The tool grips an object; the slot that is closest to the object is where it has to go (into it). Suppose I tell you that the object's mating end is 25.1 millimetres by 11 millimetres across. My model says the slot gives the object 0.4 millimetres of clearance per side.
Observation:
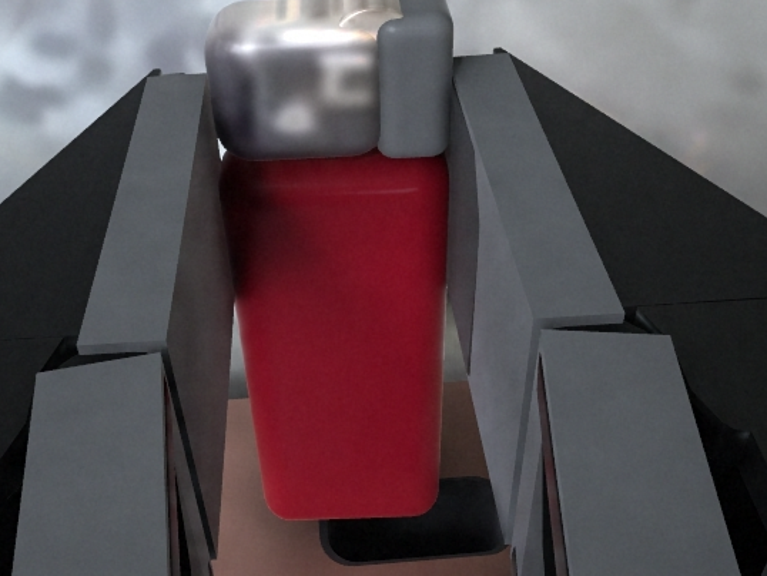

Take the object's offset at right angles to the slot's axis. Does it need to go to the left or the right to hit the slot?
right

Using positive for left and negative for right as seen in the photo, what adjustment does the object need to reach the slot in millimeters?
-9 mm

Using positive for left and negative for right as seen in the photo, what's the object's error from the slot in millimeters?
+9 mm

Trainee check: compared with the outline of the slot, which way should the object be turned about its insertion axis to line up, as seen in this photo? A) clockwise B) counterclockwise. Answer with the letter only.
B

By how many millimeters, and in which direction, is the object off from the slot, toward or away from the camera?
2 mm away from the camera

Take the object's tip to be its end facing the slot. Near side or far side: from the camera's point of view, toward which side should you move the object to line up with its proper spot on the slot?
Near side
